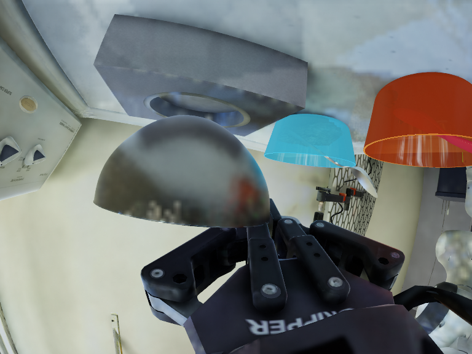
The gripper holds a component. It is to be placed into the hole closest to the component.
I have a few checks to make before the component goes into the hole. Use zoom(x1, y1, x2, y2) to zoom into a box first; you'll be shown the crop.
zoom(90, 10, 320, 240)
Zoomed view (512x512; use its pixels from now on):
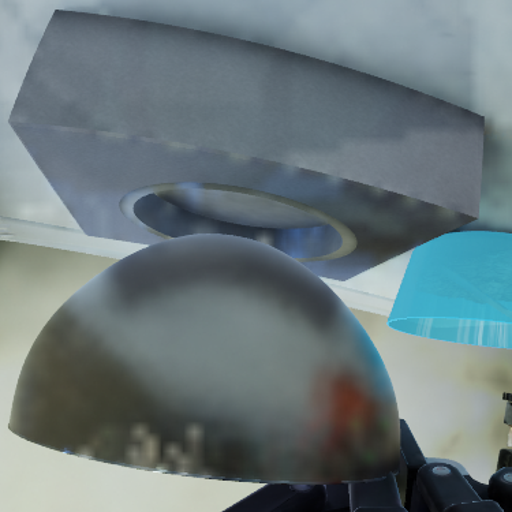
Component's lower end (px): (231, 251)
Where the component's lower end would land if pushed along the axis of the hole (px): (239, 209)
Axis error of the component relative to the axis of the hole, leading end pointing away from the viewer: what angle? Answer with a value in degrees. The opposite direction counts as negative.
3
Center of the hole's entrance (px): (237, 229)
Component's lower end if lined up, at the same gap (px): (230, 266)
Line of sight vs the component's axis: 74°
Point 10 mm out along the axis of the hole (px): (232, 254)
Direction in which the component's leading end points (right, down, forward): [0.13, -0.99, 0.07]
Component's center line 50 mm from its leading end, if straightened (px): (206, 404)
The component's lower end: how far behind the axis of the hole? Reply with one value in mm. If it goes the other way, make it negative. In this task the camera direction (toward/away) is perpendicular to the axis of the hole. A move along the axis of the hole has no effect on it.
-24.3
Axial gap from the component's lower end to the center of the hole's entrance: 14.6 mm
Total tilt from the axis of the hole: 3°
